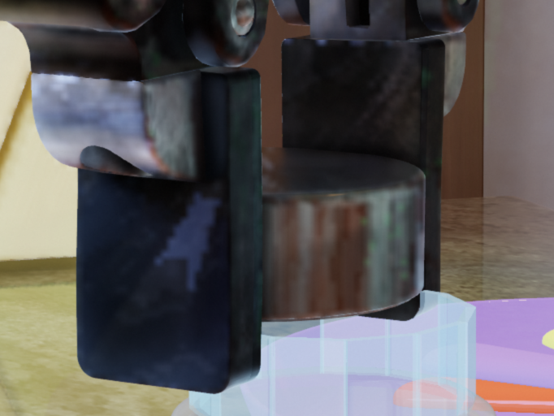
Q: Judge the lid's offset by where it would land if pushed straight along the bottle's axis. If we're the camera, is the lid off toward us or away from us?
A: away from us

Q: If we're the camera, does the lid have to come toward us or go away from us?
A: toward us

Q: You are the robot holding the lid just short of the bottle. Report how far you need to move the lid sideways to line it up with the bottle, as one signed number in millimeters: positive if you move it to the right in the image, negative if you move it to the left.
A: +9.7 mm

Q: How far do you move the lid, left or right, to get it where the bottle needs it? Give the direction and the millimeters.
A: 9.7 mm right
